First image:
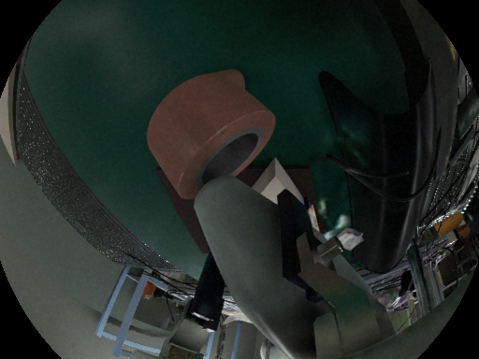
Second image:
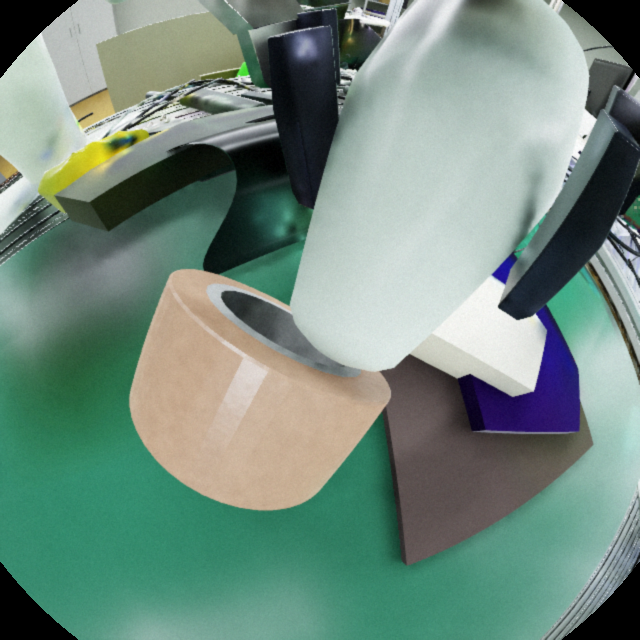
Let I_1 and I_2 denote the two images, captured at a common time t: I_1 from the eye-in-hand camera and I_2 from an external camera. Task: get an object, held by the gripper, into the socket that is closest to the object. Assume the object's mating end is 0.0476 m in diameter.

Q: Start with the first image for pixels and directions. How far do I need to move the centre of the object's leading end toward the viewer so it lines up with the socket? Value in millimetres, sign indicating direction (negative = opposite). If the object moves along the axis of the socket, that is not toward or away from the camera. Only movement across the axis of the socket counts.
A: 0.7
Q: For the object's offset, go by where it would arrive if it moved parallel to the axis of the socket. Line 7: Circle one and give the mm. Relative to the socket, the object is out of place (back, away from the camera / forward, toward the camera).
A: Back, away from the camera, 0.7 mm
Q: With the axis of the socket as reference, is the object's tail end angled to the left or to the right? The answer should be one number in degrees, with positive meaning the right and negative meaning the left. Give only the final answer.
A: -0.9
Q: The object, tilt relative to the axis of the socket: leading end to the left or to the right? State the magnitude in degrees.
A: Right, 0.9°
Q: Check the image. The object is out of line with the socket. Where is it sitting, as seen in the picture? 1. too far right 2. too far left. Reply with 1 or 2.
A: 2
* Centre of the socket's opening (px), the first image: (231, 160)
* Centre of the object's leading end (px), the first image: (208, 184)
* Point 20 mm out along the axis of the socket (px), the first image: (250, 181)
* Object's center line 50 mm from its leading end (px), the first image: (255, 242)
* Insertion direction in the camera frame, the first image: [-0.64, -0.74, 0.22]
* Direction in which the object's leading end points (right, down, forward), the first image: [-0.63, -0.75, 0.22]
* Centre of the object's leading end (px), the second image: (329, 354)
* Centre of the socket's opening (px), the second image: (286, 325)
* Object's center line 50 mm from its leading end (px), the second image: (418, 205)
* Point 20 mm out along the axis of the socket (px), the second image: (315, 274)
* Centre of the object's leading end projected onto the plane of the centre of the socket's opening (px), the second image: (324, 361)
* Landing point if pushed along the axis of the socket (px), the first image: (206, 181)
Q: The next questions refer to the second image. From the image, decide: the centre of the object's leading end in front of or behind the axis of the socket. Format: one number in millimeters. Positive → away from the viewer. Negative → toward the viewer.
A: -16.0
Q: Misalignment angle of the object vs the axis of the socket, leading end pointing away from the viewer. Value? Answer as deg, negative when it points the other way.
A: 0.7
